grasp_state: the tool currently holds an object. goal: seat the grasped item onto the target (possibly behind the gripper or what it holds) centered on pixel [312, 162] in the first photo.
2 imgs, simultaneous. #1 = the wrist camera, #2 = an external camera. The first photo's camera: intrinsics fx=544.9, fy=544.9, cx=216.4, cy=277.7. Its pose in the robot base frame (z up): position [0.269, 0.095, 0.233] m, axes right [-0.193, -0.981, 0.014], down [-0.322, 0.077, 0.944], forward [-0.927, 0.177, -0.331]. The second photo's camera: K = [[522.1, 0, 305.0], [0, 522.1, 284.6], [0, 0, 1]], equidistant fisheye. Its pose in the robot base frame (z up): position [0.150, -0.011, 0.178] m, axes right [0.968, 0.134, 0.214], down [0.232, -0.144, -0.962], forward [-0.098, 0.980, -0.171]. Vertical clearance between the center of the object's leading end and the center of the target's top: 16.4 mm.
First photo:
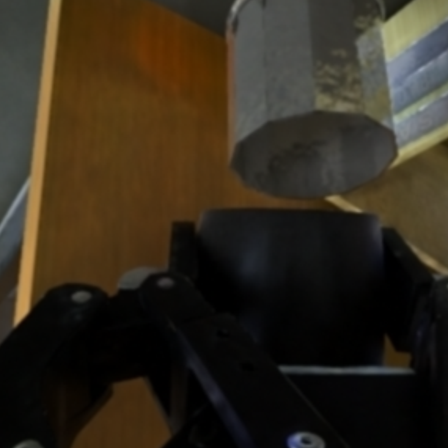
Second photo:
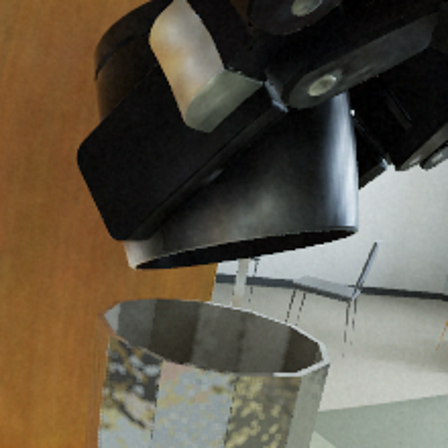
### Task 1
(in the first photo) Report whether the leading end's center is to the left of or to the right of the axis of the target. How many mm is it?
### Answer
left, 8 mm
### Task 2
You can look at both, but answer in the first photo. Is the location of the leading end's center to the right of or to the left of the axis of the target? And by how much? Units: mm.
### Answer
left, 8 mm
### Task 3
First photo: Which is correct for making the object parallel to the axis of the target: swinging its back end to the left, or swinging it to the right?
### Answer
right
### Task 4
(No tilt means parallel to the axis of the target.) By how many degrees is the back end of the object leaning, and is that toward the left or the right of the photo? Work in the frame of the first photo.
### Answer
6°, toward the left.
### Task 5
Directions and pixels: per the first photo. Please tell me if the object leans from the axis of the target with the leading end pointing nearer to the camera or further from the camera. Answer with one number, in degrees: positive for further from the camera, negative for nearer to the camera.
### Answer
-23
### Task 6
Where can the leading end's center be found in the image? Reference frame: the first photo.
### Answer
[288, 212]
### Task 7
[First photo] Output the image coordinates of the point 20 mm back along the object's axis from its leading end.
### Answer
[285, 280]
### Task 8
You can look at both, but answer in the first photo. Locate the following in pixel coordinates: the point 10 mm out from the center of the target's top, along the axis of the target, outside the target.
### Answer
[314, 191]
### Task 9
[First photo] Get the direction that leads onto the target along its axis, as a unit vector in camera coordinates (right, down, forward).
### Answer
[-0.01, -0.94, 0.33]
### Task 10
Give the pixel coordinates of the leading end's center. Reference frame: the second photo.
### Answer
[245, 252]
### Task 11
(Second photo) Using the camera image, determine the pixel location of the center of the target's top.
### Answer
[216, 329]
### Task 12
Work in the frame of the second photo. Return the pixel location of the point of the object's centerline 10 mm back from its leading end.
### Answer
[238, 208]
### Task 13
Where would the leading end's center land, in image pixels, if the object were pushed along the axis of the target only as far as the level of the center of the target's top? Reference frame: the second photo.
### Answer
[231, 323]
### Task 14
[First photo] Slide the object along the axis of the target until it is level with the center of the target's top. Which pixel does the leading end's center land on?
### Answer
[285, 162]
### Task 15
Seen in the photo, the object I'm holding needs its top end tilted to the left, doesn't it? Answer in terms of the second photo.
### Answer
No
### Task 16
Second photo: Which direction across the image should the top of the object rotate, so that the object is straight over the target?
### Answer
Right
